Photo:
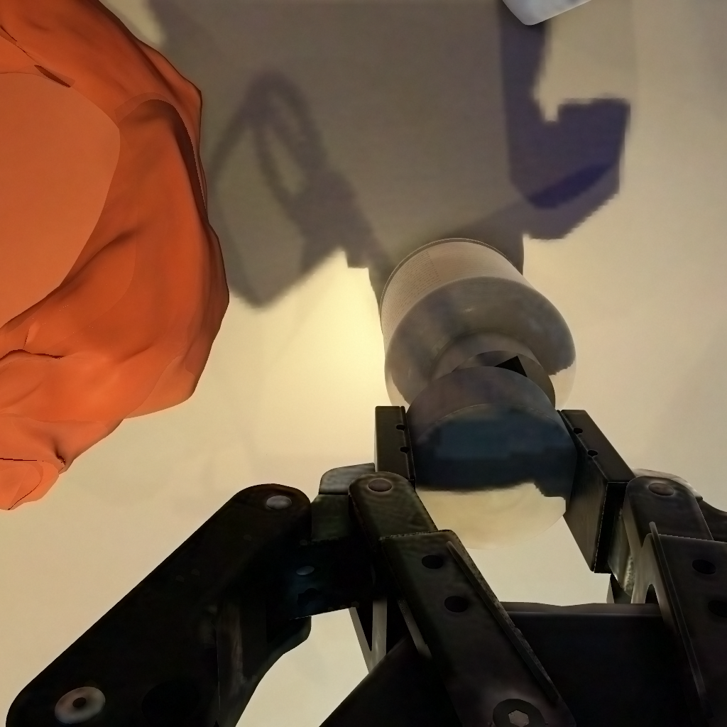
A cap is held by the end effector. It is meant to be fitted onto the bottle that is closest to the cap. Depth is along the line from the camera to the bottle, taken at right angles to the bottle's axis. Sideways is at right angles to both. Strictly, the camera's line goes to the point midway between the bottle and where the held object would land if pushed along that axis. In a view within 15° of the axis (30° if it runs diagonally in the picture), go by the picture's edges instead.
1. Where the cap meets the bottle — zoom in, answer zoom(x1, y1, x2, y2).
zoom(300, 220, 640, 560)
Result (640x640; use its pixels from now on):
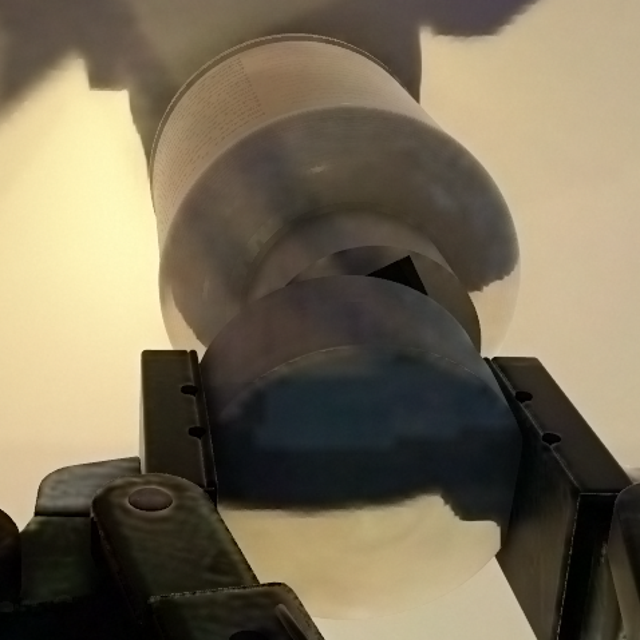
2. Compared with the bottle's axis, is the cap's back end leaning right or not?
No
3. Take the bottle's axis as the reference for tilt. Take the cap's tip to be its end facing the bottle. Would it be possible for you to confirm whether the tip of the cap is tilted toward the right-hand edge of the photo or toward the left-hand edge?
It is tilted toward the right-hand edge.
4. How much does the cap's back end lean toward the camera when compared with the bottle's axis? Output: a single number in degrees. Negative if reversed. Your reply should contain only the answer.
-5
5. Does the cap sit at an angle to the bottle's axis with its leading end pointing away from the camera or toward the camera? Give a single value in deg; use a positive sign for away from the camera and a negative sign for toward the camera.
-5
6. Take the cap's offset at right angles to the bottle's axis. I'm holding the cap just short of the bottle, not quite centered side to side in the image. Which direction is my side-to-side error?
Leftward.
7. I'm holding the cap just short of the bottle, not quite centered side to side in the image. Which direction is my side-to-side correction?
Rightward.
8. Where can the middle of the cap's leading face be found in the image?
[336, 406]
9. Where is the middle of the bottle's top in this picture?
[369, 350]
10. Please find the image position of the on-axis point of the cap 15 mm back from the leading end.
[354, 472]
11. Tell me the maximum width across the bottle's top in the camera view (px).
227 px
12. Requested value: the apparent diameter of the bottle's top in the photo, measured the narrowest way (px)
201 px
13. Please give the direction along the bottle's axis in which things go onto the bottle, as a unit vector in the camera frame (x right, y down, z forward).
[0.00, -0.35, 0.94]
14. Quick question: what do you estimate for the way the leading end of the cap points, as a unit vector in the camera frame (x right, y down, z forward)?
[0.01, -0.44, 0.90]
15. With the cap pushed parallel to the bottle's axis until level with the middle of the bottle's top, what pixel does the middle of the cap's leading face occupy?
[321, 365]
